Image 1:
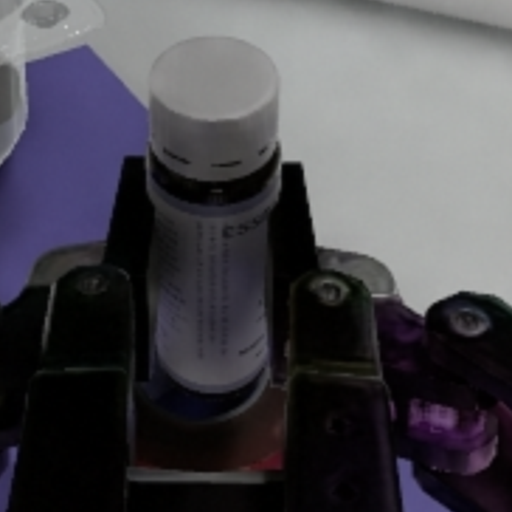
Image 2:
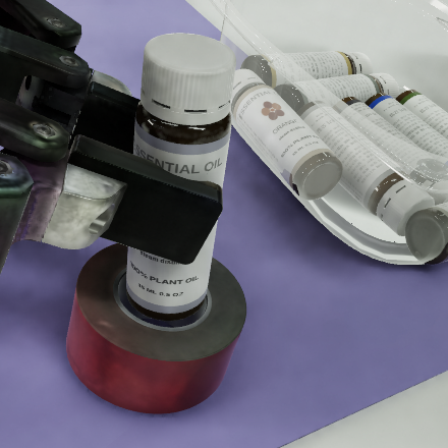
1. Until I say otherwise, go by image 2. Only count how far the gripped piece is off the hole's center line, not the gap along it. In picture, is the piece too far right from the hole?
Yes
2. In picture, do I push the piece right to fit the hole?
No
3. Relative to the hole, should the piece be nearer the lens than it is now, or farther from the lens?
Farther
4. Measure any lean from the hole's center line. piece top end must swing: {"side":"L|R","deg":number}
{"side":"R","deg":6.7}
